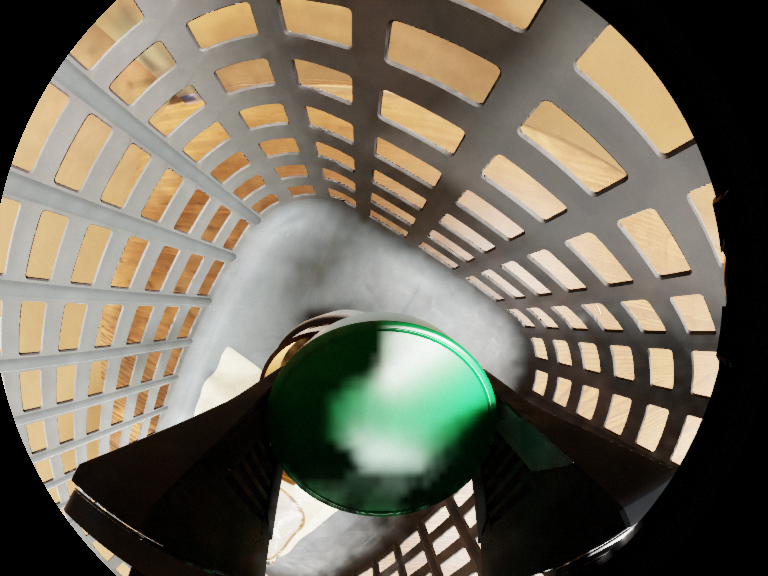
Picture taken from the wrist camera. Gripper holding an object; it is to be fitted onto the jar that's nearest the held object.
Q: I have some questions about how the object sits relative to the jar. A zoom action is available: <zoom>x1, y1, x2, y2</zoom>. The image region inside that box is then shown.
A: <zoom>240, 136, 680, 576</zoom>
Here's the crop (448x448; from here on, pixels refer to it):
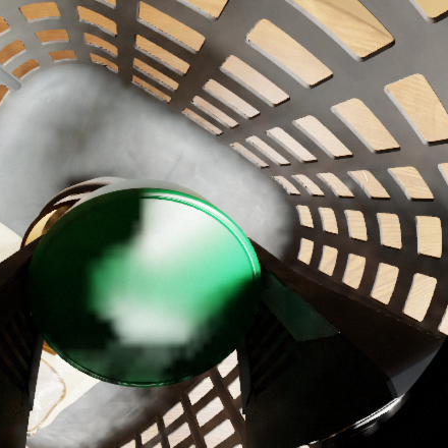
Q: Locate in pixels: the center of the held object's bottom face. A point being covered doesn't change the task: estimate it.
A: (143, 277)
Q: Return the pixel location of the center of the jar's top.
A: (90, 274)
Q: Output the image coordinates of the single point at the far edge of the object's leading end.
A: (126, 350)
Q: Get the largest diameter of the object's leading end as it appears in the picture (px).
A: 193 px
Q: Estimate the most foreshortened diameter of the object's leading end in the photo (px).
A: 172 px
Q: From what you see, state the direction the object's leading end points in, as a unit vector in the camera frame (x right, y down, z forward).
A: [-0.03, 0.00, 1.00]
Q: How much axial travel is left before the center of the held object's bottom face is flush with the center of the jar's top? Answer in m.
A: 0.0104 m
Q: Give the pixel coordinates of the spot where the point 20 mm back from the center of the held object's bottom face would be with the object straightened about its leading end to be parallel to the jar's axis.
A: (145, 307)
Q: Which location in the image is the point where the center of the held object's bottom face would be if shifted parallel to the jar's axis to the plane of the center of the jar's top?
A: (143, 266)
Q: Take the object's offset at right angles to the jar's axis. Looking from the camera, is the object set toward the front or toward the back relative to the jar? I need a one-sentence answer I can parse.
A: It is set toward the front.
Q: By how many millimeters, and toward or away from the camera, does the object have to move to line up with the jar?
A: 7.5 mm away from the camera.
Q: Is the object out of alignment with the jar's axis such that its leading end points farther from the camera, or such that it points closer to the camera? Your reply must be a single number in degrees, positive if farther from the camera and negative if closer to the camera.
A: -1.2
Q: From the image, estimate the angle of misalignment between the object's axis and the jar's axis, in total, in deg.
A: 1.2 degrees
